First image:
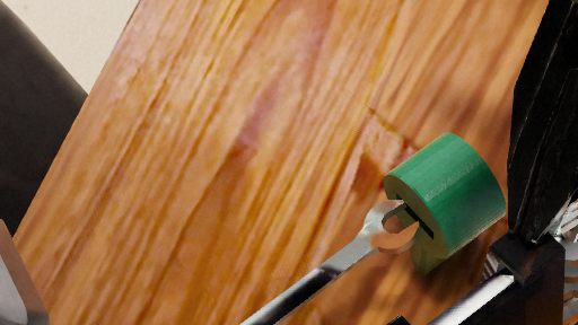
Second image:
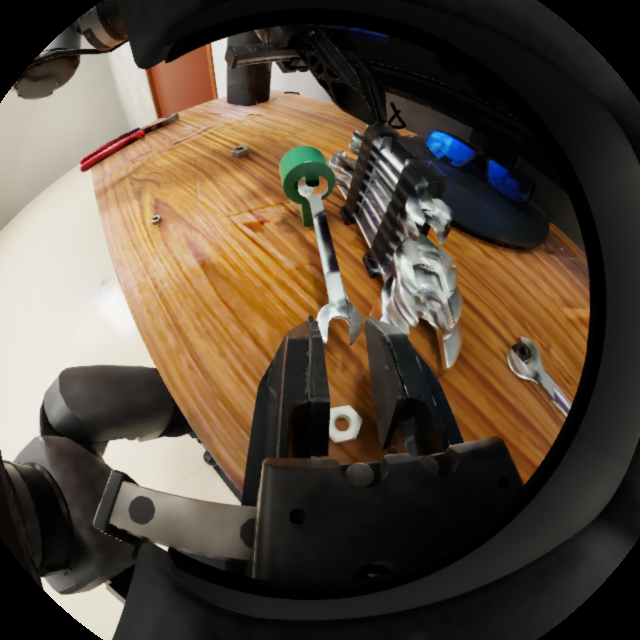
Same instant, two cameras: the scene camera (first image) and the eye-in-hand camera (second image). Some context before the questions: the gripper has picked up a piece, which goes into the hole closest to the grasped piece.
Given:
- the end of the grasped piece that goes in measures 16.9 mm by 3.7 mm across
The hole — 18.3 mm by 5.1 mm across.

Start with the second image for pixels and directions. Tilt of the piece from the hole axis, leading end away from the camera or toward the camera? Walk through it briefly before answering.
If it were straight, the piece would be seen about 32° from end-on
It's seen about 40° from end-on
Its back end leans 40 - 32 = 8° away from the camera, so its leading end points toward the camera
So: toward
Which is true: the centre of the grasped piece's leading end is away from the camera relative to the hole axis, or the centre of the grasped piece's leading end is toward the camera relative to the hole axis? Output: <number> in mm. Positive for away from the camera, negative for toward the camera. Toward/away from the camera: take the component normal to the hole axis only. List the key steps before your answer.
The second image: leading end at (311, 178), hole at (309, 184)
The first image: leading end at (412, 212), hole at (415, 216)
Let g be the gap along the axis, d the offset away from the second image's camera, and s the offset to the right in the second image
s ≈ 2.3 mm
In the second image it looks -3.2 mm out along the axis: 0.55 g + 0.83 d - 0.01 s = -3.2
In the first image it looks -0.1 mm out along the axis: 0.95 g + 0.22 d - 0.2 s = -0.1
Solving: g = 1.5 mm, d = -4.8 mm
So: -4.8
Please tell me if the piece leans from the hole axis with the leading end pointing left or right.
right
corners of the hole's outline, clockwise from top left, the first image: (396, 193), (433, 232), (433, 240), (396, 201)
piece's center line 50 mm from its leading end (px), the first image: (281, 307)
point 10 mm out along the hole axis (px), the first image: (390, 234)
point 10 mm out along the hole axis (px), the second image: (313, 192)
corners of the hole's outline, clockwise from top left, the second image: (294, 182), (324, 179), (324, 186), (294, 189)
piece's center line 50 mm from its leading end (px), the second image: (325, 243)
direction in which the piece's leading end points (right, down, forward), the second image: [-0.15, -0.93, 0.34]
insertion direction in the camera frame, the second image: [-0.22, -0.86, 0.47]
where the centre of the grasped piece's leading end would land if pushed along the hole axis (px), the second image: (310, 176)
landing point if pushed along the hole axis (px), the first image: (416, 209)
